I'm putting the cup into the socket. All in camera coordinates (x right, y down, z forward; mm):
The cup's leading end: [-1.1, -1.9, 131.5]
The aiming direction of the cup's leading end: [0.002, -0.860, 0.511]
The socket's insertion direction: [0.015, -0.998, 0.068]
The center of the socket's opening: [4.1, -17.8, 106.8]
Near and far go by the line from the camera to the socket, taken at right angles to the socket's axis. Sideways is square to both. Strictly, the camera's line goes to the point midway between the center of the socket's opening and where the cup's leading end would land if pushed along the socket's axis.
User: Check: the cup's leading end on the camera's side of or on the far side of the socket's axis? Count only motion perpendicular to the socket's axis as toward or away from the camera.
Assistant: far side
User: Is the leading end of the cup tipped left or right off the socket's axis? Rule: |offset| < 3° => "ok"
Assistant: ok
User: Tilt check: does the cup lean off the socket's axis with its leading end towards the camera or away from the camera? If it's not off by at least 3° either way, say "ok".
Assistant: away
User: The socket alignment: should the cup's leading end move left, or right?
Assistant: right
